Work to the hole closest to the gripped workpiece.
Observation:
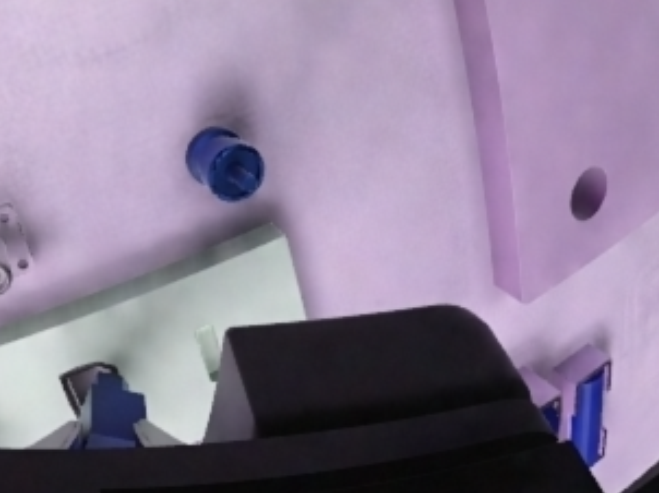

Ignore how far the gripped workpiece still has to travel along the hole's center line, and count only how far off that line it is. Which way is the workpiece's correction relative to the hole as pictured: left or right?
Left
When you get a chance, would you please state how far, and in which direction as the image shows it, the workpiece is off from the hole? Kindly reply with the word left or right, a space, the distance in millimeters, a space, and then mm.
right 1.1 mm
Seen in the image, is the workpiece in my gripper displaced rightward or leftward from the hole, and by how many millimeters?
Rightward, 1.1 mm
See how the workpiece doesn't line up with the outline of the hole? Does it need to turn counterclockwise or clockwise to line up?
counterclockwise
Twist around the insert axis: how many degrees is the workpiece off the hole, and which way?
33°, clockwise
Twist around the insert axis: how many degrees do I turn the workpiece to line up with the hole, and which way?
33°, counterclockwise
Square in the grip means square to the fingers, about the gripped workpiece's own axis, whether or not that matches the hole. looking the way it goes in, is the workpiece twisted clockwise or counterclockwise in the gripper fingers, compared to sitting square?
clockwise
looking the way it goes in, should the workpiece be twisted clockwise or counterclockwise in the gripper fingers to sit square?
counterclockwise
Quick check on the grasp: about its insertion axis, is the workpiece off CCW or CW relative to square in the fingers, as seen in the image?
CW
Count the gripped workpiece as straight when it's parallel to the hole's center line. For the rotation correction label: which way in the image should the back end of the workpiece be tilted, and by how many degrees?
Right, 11°
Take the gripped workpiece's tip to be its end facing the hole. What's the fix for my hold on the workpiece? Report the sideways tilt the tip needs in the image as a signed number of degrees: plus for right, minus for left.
-11°
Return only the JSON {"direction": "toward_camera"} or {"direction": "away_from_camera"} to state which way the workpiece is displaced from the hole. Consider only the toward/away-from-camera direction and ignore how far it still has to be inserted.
{"direction": "toward_camera"}
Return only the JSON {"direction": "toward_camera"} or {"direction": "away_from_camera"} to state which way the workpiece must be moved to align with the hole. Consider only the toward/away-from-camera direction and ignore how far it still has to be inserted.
{"direction": "away_from_camera"}
